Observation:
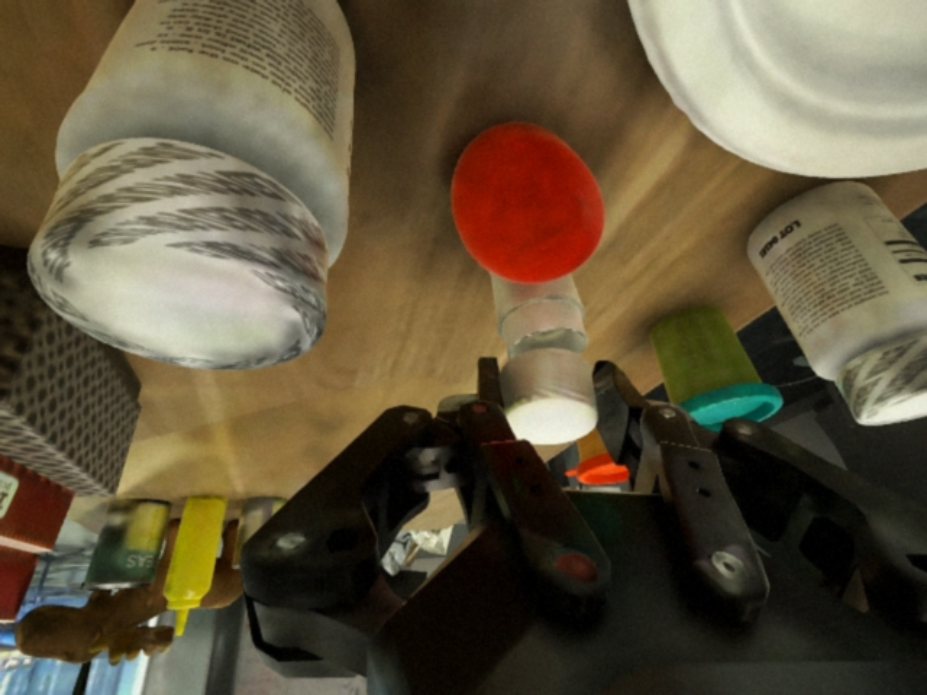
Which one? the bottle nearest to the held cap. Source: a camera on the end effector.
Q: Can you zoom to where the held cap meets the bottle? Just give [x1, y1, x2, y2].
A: [450, 250, 640, 440]
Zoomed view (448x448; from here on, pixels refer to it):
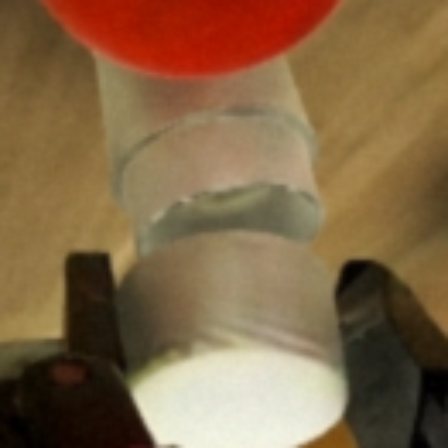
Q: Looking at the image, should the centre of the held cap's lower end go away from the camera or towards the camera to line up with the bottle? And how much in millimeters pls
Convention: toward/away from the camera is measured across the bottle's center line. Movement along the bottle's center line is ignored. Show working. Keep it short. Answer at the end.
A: Leading end at x=222, y=296, bottle at x=228, y=236
Gap along the axis ≈ 8.5 mm
Pushed straight on, it lands at x=212, y=249
Its miss has a component of 8.6 px away from the camera
Scale that way ≈ 3.07 px/mm
Offset = 8.6 / 3.07 = 2.8 mm
=> 2.8 mm towards
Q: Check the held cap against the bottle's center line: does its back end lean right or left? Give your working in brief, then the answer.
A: Leading end at x=222, y=296
20 mm back along its center line: x=235, y=411
If it were straight, that would be at x=248, y=418
The difference has a component of 11.1 px left
At about 7.06 px/mm, that's 11.1 / 7.06 = 1.6 mm
Its back end leans asin(1.6 / 20) = 5° that way, so its leading end points right
=> Left
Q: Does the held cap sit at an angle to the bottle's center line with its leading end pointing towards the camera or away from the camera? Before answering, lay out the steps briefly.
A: If it were straight, the held cap would be seen about 64° from end-on
It's seen about 56° from end-on
Its back end leans 64 - 56 = 8° towards the camera, so its leading end points away from the camera
=> Away
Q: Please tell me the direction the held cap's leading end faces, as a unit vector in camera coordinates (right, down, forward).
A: [0.02, -0.78, 0.62]
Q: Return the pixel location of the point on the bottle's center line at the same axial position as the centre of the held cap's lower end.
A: x=239, y=284
